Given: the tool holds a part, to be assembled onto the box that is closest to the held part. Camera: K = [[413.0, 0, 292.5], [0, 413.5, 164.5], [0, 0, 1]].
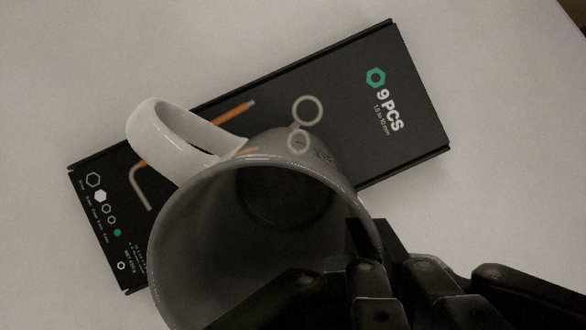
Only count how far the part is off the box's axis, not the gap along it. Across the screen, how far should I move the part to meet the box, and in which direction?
19.2 mm to the left
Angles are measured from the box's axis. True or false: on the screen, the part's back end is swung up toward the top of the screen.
False
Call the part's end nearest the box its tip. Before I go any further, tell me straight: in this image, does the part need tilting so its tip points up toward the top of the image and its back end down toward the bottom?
No
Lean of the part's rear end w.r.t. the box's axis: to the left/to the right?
Left
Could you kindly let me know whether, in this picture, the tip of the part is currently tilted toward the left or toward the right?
The tip is tilted toward the right.
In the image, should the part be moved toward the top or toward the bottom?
Top
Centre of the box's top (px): (257, 158)
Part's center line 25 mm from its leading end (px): (283, 191)
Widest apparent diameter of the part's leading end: 108 px
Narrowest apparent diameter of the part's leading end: 103 px
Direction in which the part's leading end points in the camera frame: [0.04, -0.22, 0.97]
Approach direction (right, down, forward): [0.00, -0.02, 1.00]
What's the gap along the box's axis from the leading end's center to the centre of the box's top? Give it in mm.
Can't tell exactly when looking along the axis: about 0 to 23 mm. A look from the side would help.
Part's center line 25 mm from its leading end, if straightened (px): (285, 182)
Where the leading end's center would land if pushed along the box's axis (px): (286, 179)
